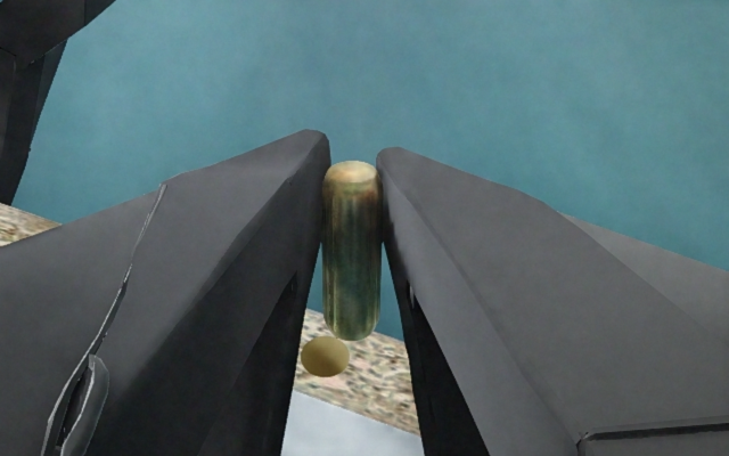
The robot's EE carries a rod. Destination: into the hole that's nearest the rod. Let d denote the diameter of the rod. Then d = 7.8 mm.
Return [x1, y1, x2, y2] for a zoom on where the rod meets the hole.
[130, 0, 580, 450]
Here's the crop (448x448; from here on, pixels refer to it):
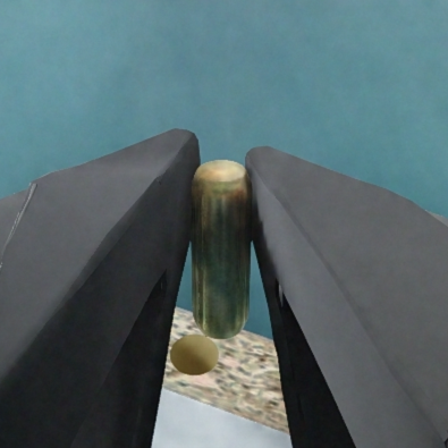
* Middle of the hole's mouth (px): (194, 354)
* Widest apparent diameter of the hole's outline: 49 px
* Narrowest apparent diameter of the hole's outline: 41 px
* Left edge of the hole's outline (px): (169, 354)
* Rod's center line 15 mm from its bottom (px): (221, 236)
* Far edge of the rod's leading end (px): (220, 311)
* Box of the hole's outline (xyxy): [169, 334, 218, 375]
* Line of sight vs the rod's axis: 51°
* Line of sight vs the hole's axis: 34°
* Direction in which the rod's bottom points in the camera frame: [-0.01, 0.85, 0.53]
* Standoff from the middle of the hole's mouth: 19.6 mm
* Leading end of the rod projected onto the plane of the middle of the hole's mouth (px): (218, 400)
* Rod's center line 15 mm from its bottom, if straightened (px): (222, 256)
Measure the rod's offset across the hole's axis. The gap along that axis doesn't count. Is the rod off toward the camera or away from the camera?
toward the camera
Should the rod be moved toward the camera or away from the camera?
away from the camera
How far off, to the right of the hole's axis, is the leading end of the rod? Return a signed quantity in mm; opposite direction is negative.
3.9
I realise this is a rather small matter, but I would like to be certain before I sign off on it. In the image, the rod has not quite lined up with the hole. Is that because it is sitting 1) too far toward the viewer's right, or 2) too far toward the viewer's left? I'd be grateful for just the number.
1
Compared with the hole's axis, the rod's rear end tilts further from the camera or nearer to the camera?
Further
